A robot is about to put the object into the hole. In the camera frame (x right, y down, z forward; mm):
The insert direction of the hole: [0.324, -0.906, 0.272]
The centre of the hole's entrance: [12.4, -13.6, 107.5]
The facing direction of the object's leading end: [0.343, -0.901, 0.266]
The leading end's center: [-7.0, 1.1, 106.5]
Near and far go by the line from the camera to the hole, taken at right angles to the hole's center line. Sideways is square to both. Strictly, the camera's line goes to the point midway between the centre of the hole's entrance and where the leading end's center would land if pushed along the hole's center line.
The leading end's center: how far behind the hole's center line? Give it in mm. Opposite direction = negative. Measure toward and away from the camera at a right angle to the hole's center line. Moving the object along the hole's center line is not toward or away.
4.6
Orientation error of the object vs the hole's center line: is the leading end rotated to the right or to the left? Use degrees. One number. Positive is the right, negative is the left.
1
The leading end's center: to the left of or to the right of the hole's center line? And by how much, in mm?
Left, 13.4 mm
